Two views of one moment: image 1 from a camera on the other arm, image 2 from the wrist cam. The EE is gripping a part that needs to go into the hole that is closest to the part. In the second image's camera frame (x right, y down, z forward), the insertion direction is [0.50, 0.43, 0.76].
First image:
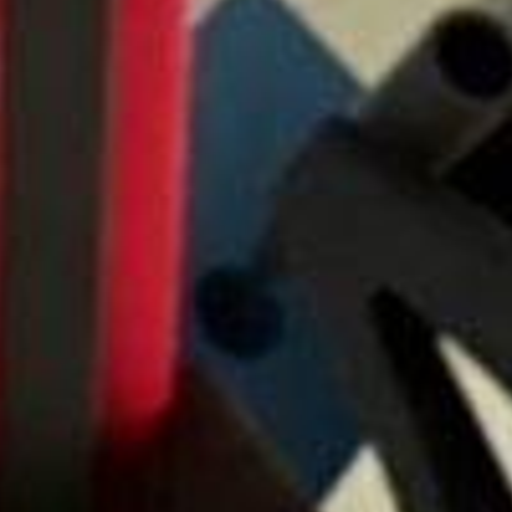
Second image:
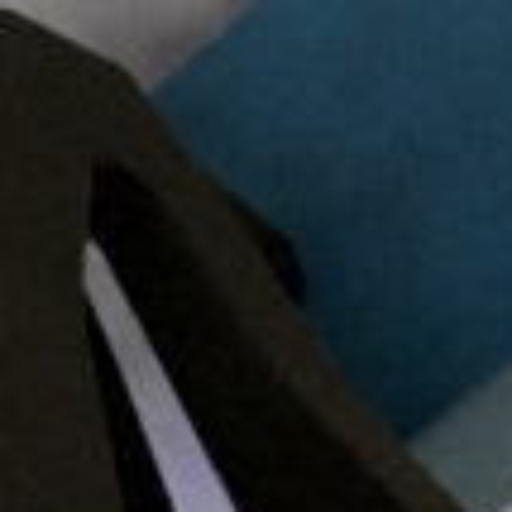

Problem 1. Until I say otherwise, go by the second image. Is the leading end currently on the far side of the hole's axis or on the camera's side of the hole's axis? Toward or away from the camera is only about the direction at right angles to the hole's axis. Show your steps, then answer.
The second image: leading end at (279, 252), hole at (248, 291)
The first image: leading end at (254, 281), hole at (238, 312)
Let g be the gap along the axis, d the offset away from the second image's camera, and s the offset downward in the second image
s ≈ -4.1 mm
In the second image it looks -0.9 mm out along the axis: 0.56 g + 0.83 d + 0.02 s = -0.9
In the first image it looks 3.1 mm out along the axis: 0.67 g - 0.49 d - 0.57 s = 3.1
Solving: g = 0.3 mm, d = -1.2 mm
Answer: Camera's side
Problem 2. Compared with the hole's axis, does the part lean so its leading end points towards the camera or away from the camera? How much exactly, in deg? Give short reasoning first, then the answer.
Leading end at (279, 252)
10 mm back along its center line: (199, 220)
If it were straight, that would be at (219, 219)
The difference has a component of 19.0 px away from the camera
At about 9.82 px/mm, that's 19.0 / 9.82 = 1.9 mm
Its tail end leans asin(1.9 / 10) = 11° that way, so its leading end points towards the camera
Answer: Towards, 11°
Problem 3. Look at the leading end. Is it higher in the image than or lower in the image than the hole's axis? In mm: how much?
Higher, 4.1 mm
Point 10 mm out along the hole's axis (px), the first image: (293, 274)
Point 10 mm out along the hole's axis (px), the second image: (186, 260)
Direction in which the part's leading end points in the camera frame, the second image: [0.67, 0.40, 0.63]
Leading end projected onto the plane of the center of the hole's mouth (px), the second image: (281, 253)
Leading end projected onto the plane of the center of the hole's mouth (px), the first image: (252, 282)
